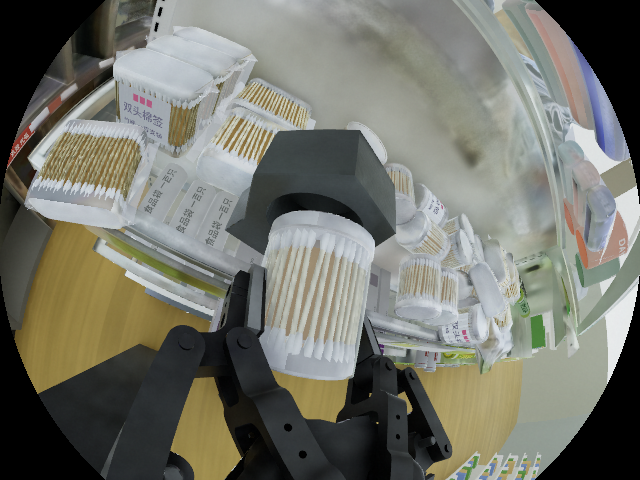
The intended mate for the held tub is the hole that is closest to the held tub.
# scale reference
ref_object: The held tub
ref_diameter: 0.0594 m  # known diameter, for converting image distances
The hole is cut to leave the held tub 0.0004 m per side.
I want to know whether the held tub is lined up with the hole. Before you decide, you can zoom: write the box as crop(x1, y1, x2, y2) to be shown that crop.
crop(150, 90, 460, 400)
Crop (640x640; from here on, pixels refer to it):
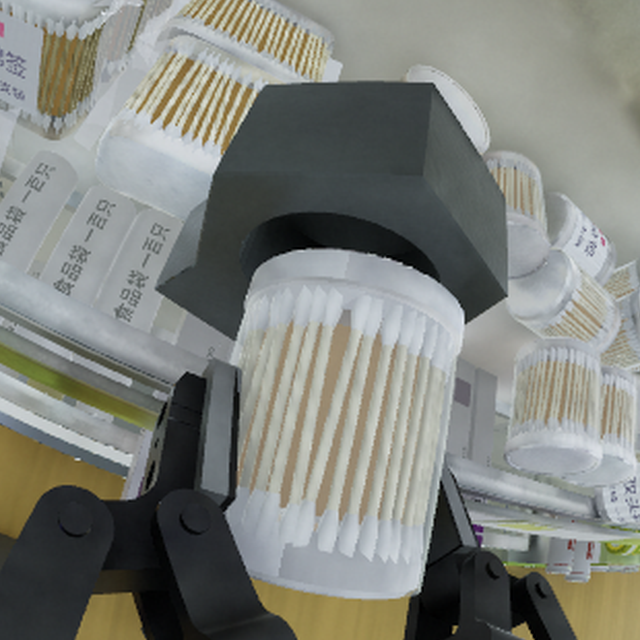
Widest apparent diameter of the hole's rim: 206 px
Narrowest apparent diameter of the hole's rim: 114 px
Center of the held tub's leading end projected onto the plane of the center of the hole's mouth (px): [361, 282]
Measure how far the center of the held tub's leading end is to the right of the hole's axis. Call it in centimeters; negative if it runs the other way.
0.67
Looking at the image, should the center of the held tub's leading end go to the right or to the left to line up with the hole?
Left
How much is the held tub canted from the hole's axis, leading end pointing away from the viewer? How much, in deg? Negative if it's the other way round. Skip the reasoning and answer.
-5
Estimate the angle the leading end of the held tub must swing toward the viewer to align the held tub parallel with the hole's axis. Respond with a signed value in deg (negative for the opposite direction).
-5
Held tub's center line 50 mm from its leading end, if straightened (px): [318, 488]
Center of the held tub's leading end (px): [356, 307]
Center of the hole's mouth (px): [338, 282]
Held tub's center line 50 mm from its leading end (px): [317, 489]
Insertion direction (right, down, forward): [0.18, -0.85, 0.49]
